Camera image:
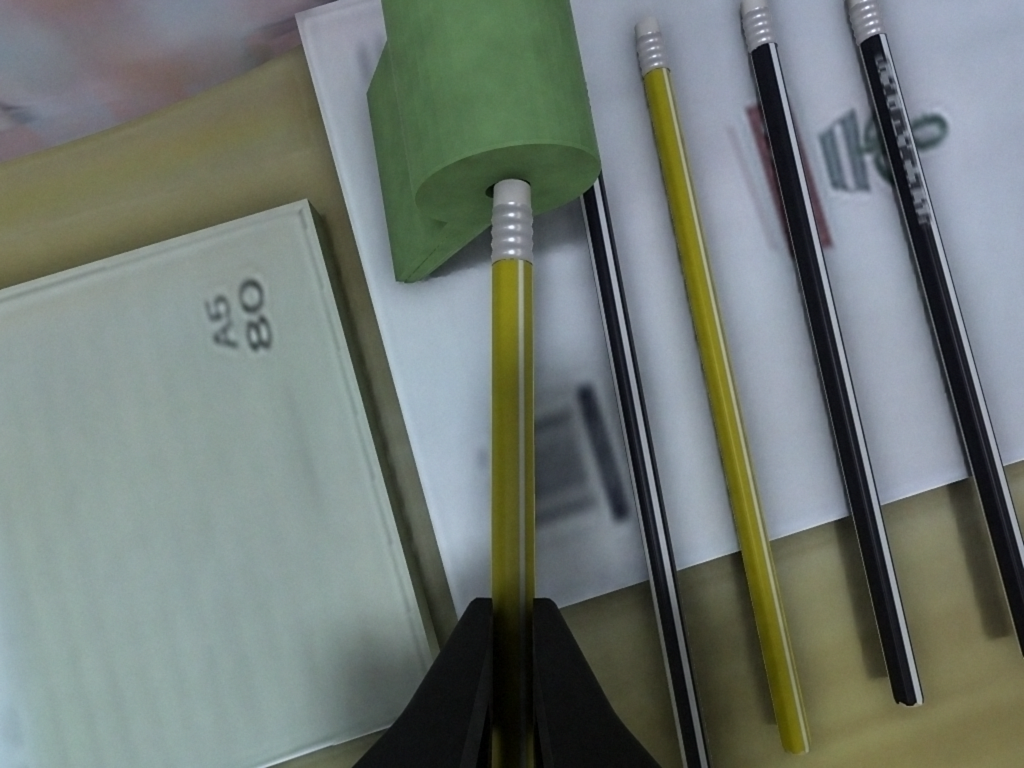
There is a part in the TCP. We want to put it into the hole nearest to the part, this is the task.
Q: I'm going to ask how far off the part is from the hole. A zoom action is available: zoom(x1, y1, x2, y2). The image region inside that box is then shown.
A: zoom(390, 120, 620, 350)
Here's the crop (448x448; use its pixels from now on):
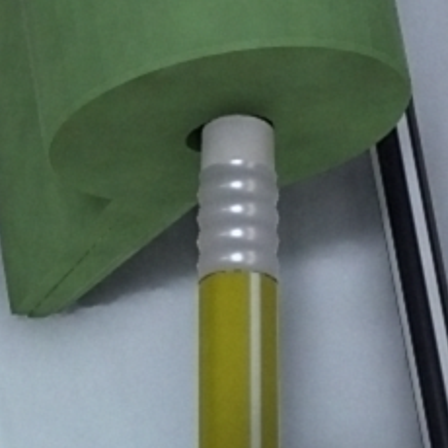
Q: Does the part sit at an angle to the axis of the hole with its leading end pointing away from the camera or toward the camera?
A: away
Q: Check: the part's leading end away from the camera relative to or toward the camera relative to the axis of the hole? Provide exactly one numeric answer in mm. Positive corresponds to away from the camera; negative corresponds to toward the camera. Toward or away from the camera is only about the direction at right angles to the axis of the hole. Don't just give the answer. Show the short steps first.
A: Leading end at (237, 126), hole at (229, 134)
Gap along the axis ≈ 1.1 mm
Pushed straight in, it lands at (235, 115)
Its miss has a component of 17.9 px toward the camera
Scale that way ≈ 4.21 px/mm
Offset = 17.9 / 4.21 = 4.3 mm
Answer: -4.3
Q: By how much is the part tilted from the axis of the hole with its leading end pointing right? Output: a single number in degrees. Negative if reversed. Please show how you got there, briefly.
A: Leading end at (237, 126)
20 mm back along its center line: (238, 334)
If it were straight, that would be at (275, 335)
The difference has a component of 35.9 px left
At about 11.08 px/mm, that's 35.9 / 11.08 = 3.2 mm
Its back end leans asin(3.2 / 20) = 9° that way, so its leading end points right
Answer: 9
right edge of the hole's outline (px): (274, 126)
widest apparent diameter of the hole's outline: 89 px
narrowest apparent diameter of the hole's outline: 35 px
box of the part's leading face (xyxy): [201, 109, 273, 142]
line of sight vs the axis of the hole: 68 degrees
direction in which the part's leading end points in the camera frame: [0.00, -0.99, 0.17]
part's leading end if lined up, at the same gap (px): (231, 145)
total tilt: 10 degrees
